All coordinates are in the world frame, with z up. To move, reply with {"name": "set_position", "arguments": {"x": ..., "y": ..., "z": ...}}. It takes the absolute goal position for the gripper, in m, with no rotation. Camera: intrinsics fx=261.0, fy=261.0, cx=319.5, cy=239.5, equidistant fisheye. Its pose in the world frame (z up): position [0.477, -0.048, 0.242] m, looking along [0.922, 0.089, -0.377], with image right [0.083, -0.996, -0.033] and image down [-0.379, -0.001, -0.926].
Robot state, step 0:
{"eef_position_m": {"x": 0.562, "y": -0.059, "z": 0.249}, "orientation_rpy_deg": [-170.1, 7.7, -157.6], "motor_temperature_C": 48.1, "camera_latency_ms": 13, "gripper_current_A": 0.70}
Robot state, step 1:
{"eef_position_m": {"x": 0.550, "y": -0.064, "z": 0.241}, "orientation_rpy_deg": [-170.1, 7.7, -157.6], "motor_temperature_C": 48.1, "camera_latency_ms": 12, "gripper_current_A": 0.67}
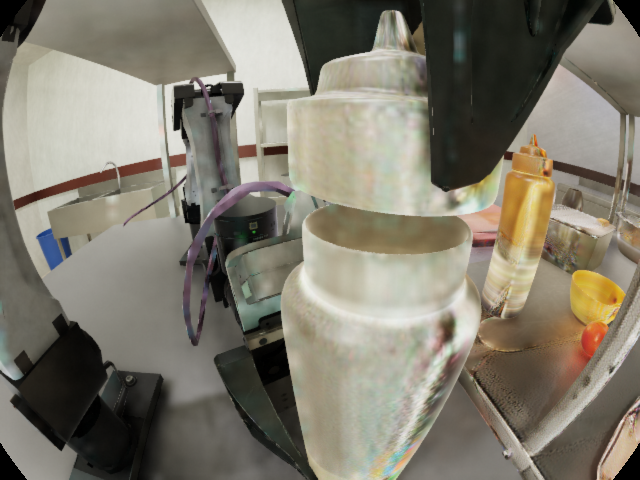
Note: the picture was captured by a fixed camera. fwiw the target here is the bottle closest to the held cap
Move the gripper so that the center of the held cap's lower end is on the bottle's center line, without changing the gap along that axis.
{"name": "set_position", "arguments": {"x": 0.552, "y": -0.063, "z": 0.241}}
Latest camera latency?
12 ms
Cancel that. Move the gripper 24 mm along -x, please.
{"name": "set_position", "arguments": {"x": 0.526, "y": -0.064, "z": 0.241}}
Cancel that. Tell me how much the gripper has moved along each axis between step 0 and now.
{"x": -0.012, "y": -0.005, "z": -0.008}
